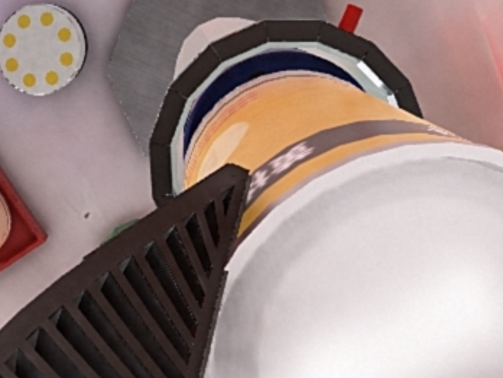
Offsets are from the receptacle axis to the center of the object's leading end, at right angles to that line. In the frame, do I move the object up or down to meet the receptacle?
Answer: up

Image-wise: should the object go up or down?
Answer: Up

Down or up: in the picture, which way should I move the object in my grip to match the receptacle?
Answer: up
